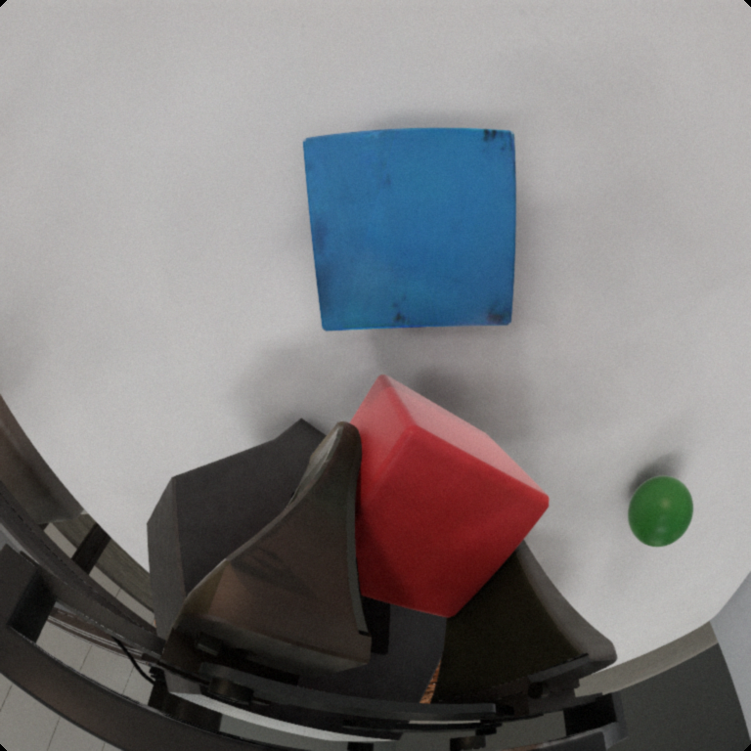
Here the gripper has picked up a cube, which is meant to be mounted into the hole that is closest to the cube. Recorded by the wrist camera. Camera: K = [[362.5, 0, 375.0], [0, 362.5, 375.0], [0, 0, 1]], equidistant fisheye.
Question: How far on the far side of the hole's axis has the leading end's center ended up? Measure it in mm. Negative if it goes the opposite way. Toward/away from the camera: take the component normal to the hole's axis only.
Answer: 2.3
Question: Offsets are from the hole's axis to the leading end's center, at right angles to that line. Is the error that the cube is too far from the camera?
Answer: Yes
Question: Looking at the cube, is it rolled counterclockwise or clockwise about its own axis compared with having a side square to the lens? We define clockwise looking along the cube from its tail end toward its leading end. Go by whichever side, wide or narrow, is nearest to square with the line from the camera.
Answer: counterclockwise
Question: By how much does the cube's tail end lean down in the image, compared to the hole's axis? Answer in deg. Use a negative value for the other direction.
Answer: -17
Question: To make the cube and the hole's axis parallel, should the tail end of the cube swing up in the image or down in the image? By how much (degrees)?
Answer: down, 17 degrees
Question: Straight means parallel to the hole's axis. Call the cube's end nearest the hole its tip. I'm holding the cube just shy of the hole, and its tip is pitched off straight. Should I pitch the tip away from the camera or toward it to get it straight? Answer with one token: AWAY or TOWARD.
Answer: AWAY
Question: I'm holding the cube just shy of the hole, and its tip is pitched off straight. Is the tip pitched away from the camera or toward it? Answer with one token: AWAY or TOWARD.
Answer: TOWARD
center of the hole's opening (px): (337, 573)
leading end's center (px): (375, 550)
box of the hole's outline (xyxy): [256, 489, 393, 656]
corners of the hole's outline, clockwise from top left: (293, 489), (393, 546), (387, 656), (256, 608)
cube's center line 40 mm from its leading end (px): (445, 458)
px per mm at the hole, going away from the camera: 2.0
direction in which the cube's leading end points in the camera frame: [-0.53, 0.84, 0.15]
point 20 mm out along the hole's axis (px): (373, 553)
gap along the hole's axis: 19.3 mm
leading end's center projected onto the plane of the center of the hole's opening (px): (340, 570)
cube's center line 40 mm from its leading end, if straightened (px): (467, 490)
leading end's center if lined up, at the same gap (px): (372, 554)
